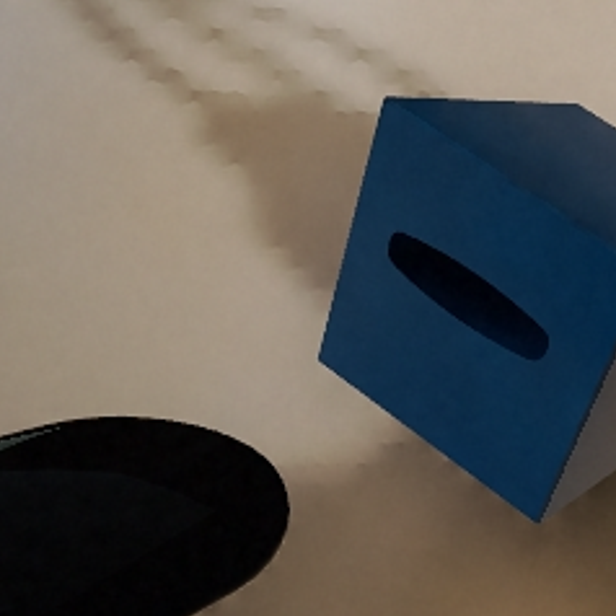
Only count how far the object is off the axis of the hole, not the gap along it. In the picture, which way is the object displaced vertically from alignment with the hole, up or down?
Down
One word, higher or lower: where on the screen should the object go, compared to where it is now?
higher
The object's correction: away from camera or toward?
Toward the camera.
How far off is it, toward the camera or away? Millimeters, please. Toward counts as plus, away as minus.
-2.1 mm
